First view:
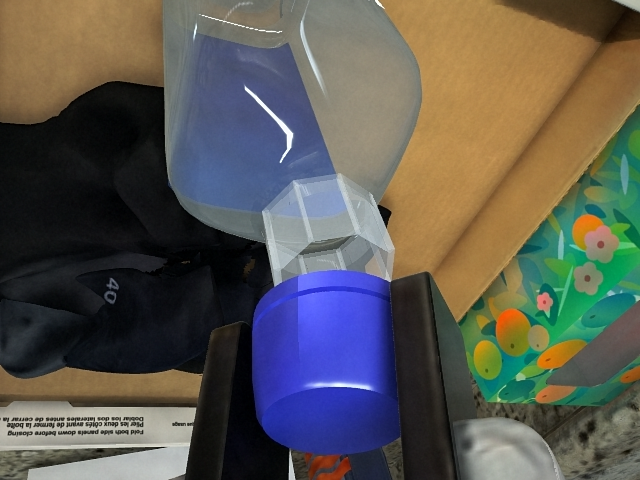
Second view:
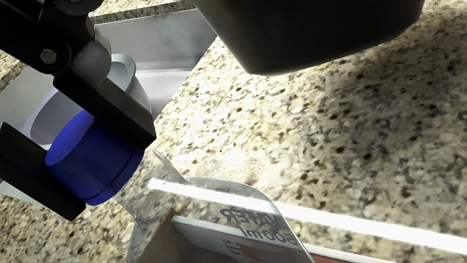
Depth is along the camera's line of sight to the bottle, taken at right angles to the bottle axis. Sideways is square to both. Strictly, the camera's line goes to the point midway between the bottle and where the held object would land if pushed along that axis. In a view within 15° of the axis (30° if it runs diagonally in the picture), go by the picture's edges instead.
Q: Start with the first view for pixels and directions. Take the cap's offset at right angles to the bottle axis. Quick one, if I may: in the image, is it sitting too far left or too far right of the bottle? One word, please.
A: left
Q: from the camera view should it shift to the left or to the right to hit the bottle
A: to the right
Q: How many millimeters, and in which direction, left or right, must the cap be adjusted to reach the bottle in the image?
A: 3 mm, right
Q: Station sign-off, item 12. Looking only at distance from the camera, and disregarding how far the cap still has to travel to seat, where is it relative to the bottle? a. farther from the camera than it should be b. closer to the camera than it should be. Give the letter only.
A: a
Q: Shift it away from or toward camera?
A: Toward
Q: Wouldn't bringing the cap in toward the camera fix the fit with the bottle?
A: Yes
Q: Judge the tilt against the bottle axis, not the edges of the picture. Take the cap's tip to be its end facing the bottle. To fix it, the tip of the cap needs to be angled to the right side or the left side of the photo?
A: It needs to be angled to the left side.
